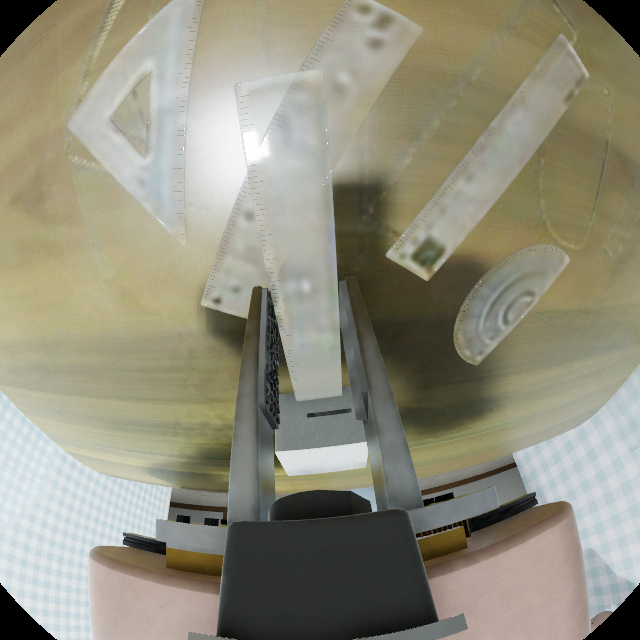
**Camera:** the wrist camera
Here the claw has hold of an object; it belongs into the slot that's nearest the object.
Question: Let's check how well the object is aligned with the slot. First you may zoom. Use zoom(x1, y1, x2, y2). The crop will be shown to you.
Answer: zoom(220, 250, 410, 440)
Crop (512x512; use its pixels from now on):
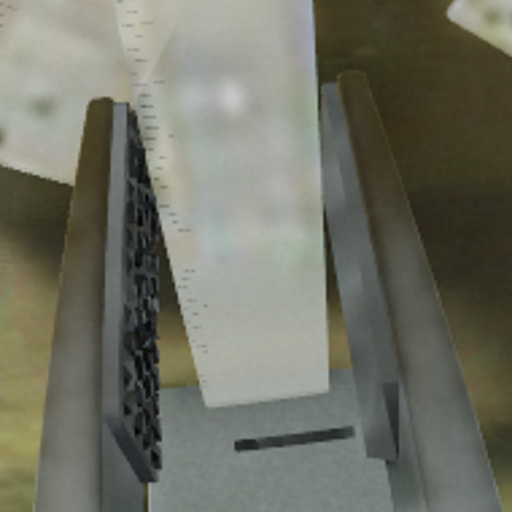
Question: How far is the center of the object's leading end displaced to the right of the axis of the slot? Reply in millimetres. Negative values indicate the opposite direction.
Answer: -5.1
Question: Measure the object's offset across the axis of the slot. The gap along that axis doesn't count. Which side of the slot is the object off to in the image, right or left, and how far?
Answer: Left, 5.1 mm
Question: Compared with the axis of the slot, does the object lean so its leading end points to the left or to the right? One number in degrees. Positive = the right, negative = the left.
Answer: -1
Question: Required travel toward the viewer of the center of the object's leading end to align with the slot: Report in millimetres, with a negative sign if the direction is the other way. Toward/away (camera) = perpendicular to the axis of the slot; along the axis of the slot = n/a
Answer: 0.0
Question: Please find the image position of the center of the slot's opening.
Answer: [294, 439]
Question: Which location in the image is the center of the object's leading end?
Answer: [266, 399]
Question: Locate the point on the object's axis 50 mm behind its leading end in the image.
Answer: [244, 240]
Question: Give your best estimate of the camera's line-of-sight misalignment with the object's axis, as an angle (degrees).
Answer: 34°
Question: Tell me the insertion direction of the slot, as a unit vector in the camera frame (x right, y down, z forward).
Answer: [0.09, 0.76, 0.65]
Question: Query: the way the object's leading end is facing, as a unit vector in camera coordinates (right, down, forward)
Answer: [0.08, 0.76, 0.65]
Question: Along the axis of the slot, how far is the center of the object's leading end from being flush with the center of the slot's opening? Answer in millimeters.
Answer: 19.1 mm
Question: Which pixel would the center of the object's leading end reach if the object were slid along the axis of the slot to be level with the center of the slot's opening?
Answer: [273, 442]
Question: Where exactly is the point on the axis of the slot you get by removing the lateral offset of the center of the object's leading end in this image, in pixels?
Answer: [289, 396]
